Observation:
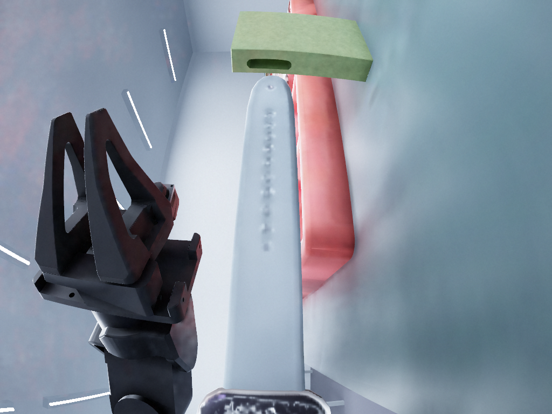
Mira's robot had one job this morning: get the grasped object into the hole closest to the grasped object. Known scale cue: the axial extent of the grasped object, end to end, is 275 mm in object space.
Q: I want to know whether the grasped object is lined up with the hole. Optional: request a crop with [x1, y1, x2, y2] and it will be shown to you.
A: [180, 0, 400, 220]
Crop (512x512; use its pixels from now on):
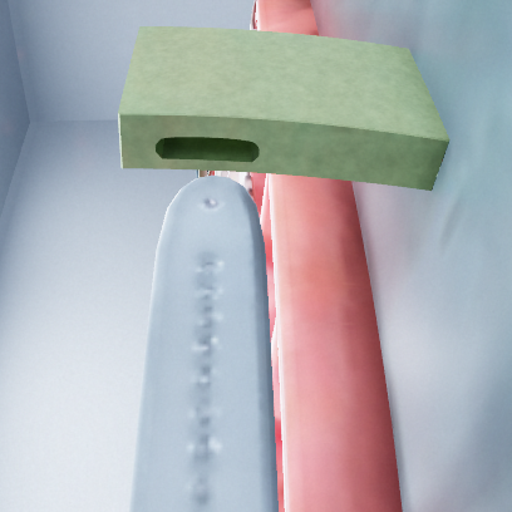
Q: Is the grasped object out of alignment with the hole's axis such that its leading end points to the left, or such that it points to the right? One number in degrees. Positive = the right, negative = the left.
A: 0
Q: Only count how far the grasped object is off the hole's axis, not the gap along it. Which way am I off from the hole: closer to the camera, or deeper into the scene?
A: Closer to the camera.
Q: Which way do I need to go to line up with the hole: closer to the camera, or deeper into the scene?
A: Deeper into the scene.
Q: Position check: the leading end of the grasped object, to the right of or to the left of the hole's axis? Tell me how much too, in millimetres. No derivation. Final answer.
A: right, 1.4 mm
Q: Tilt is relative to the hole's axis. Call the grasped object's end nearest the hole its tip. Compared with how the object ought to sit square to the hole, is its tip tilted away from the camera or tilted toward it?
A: Away from the camera
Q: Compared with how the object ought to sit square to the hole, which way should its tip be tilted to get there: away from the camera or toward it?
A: Toward it
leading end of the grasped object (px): (212, 179)
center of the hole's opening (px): (207, 148)
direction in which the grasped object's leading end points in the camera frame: [0.01, -0.86, 0.51]
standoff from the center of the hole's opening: 17.7 mm
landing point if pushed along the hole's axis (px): (214, 135)
